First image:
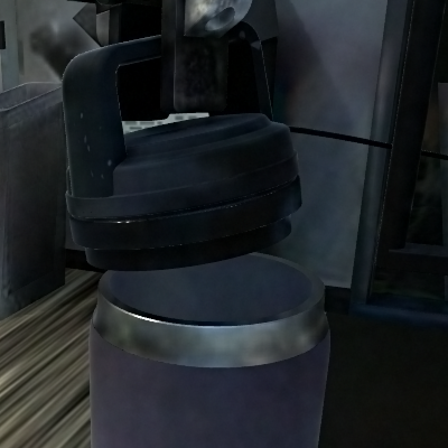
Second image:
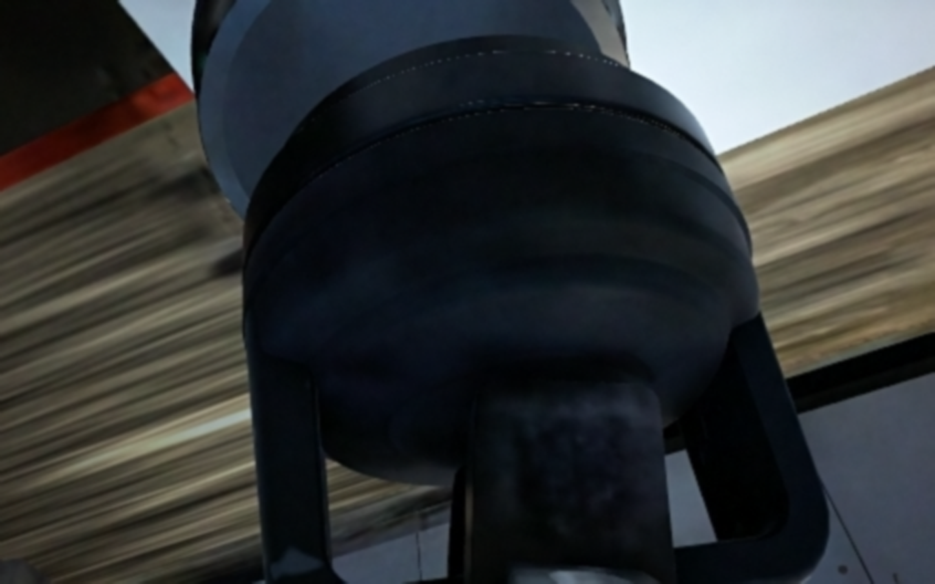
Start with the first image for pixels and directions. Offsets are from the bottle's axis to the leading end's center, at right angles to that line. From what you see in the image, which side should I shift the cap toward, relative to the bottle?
The right

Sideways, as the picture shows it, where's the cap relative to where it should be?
Too far left

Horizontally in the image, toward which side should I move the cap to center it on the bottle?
The right.

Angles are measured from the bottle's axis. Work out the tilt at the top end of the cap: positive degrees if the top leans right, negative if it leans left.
-9°

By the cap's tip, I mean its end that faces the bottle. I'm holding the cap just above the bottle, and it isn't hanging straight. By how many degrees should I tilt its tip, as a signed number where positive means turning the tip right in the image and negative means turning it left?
-9°

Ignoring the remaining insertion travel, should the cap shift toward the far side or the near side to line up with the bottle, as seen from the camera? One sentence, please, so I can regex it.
It should shift toward the far side.

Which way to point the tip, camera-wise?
Away from the camera.

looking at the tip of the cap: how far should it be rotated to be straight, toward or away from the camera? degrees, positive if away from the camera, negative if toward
+5°

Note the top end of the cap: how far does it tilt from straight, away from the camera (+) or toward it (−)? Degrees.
5°
